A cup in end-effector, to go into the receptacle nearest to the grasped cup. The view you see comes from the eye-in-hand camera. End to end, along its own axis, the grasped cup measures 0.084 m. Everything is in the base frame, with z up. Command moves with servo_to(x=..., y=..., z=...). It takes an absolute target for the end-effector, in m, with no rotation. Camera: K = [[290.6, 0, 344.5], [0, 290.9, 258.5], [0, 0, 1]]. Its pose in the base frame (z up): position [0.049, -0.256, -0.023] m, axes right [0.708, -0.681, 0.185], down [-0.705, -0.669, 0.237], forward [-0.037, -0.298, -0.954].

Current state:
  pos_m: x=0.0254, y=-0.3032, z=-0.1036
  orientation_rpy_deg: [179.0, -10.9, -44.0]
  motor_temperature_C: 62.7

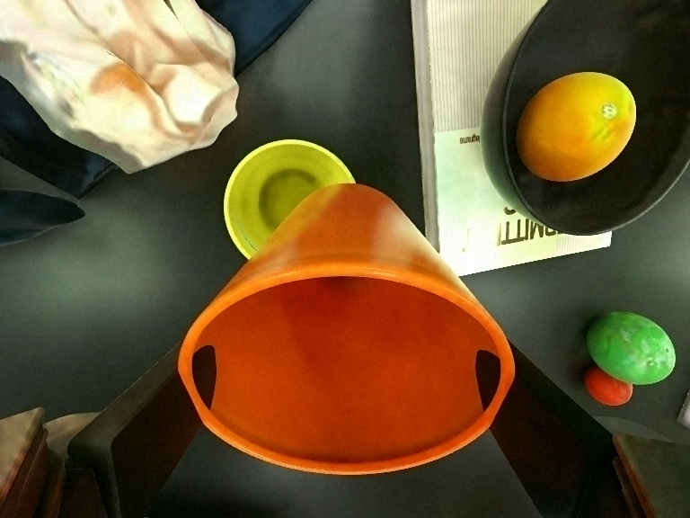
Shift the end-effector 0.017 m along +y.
servo_to(x=0.0254, y=-0.2862, z=-0.1036)

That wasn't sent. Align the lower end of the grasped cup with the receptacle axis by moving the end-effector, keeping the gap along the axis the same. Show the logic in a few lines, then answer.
Now at x=0.0254, y=-0.3032, z=-0.1036
Move by x=-0.0100, y=0.0236, z=0.0000
x: 0.0254 - 0.0100 = 0.0154
y: -0.3032 + 0.0236 = -0.2796
z: -0.1036 + 0.0000 = -0.1036
Final answer: servo_to(x=0.0154, y=-0.2796, z=-0.1036)

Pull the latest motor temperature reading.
62.7 C
